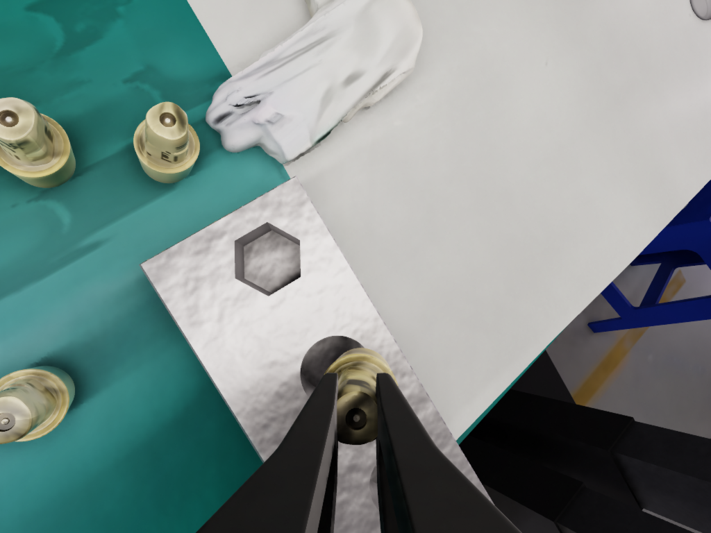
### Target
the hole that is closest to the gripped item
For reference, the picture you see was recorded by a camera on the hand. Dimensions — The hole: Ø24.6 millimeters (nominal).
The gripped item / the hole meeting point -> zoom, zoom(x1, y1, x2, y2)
zoom(260, 300, 450, 490)
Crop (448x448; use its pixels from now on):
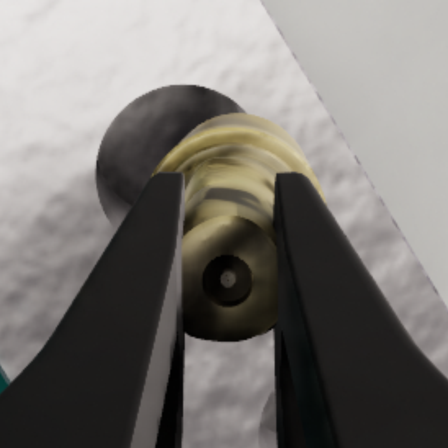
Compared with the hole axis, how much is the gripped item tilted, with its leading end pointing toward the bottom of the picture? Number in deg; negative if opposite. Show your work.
Leading end at (240, 186)
30 mm back along its center line: (230, 250)
If it were straight, that would be at (280, 249)
The difference has a component of 0.2 px toward the top of the picture
At about 9.38 px/mm, that's 0.2 / 9.38 = 0.0 mm
Its rear end leans asin(0.0 / 30) = 0° that way
Answer: 0
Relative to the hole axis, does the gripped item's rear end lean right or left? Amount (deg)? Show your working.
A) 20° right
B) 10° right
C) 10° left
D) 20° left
Leading end at (240, 186)
30 mm back along its center line: (230, 250)
If it were straight, that would be at (280, 249)
The difference has a component of 49.4 px left
At about 9.2 px/mm, that's 49.4 / 9.2 = 5.4 mm
Its rear end leans asin(5.4 / 30) = 10° that way, so its leading end points right
Answer: C
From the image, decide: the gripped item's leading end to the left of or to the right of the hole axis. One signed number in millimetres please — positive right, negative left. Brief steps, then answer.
Leading end at (240, 186), hole at (183, 172)
Gap along the axis ≈ 4.1 mm
Pushed straight in, it lands at (235, 179)
Its miss has a component of 52.9 px right
Scale that way ≈ 7.1 px/mm
Offset = 52.9 / 7.1 = 7.5 mm
Answer: 7.5
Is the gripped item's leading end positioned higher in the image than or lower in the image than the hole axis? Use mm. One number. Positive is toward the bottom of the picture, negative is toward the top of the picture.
1.2
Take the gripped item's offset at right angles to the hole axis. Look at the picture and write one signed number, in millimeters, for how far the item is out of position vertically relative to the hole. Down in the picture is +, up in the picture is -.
+1.2 mm
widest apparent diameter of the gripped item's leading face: 149 px
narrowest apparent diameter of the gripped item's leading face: 143 px
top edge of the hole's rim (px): (183, 83)
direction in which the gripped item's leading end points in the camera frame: [0.05, 0.03, 1.00]
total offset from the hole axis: 7.5 mm
